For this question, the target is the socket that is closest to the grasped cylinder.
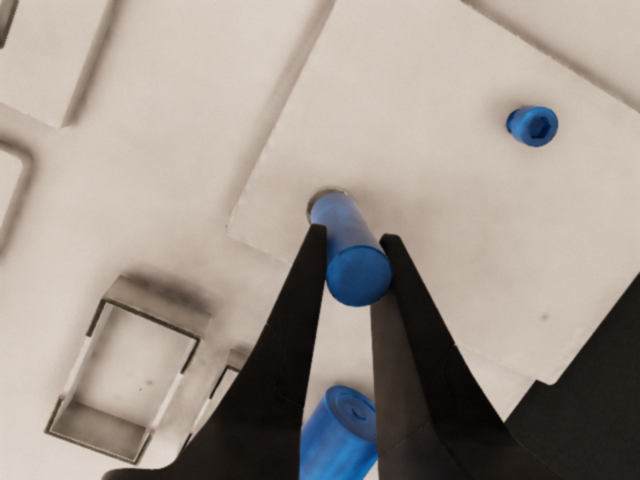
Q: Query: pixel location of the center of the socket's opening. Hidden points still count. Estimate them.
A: [330, 212]
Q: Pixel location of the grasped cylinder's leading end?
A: [334, 215]
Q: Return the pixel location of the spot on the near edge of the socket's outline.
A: [324, 189]
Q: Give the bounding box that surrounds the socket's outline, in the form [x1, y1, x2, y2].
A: [306, 188, 354, 234]
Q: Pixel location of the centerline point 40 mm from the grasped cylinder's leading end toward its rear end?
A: [354, 263]
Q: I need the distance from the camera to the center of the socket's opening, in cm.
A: 18.8 cm
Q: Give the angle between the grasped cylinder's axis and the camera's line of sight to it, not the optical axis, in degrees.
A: 18.7 degrees
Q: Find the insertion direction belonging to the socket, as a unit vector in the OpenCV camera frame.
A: [-0.05, -0.32, 0.94]
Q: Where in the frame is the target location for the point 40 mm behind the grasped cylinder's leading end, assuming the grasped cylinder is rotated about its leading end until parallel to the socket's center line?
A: [347, 260]
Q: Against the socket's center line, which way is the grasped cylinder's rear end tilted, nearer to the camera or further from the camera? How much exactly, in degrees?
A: further, 1.7 degrees
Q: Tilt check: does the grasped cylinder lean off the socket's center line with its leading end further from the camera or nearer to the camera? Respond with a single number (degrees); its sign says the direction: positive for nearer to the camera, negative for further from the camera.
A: 1.7
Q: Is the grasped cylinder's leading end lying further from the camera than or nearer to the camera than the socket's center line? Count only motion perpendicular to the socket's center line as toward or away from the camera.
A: nearer
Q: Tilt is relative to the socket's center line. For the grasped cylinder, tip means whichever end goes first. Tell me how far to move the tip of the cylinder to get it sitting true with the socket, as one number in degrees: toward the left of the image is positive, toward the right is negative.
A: -1.8°
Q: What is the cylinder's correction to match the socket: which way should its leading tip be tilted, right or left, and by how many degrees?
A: Right, 1.8 degrees
